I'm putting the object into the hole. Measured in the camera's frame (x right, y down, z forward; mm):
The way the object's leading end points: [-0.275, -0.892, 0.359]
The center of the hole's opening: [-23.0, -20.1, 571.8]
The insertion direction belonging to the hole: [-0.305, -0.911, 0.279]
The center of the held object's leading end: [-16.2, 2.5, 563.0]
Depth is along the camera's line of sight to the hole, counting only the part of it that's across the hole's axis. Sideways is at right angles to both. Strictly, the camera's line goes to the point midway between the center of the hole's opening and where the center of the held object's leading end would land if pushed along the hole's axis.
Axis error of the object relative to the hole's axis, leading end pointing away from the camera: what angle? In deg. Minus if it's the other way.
+5

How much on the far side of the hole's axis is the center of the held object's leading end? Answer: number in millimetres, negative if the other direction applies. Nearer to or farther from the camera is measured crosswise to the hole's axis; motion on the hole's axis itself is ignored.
-1.8

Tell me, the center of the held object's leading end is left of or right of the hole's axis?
left

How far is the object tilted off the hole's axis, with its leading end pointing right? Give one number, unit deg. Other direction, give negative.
+1
